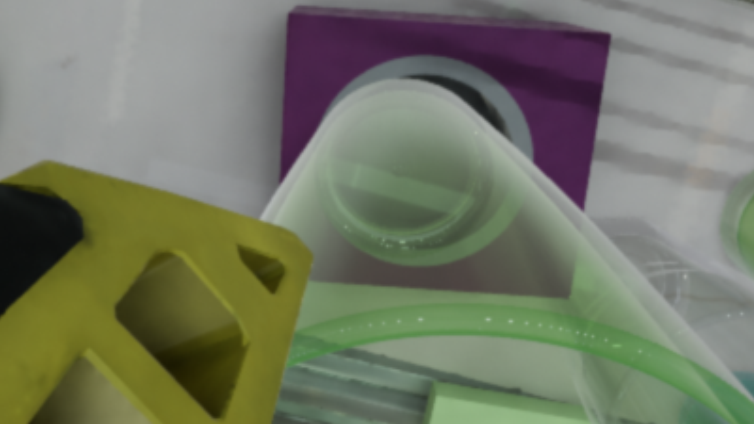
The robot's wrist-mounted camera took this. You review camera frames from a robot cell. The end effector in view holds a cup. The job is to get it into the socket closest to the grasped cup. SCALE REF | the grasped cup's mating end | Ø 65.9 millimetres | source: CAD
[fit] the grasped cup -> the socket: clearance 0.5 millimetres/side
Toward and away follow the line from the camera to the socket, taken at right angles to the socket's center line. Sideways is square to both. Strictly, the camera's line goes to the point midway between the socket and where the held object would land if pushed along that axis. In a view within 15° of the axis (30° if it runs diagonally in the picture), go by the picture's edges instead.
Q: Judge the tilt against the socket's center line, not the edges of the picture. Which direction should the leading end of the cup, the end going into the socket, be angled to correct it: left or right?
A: left
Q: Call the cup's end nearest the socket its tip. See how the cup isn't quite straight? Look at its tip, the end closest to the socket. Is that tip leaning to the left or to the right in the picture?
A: Right
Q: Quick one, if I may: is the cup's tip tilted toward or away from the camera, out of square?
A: Toward
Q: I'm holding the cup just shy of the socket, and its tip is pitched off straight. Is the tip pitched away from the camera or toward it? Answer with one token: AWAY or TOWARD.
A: TOWARD
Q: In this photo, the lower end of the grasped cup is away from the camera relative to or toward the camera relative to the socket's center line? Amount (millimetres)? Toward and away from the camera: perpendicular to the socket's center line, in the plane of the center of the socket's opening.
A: 8.2 mm toward
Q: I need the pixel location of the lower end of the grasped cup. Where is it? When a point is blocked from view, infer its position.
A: (401, 163)
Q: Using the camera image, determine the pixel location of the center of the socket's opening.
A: (421, 164)
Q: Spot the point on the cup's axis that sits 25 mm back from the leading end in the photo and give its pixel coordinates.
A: (404, 195)
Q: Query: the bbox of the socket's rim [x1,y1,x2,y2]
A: [330, 74, 513, 249]
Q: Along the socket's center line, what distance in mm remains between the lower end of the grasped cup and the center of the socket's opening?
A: 14.8 mm
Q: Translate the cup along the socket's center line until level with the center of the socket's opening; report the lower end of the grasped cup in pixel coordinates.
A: (396, 150)
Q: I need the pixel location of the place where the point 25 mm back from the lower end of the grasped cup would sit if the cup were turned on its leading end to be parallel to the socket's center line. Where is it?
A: (409, 190)
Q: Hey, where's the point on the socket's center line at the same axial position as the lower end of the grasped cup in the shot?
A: (427, 178)
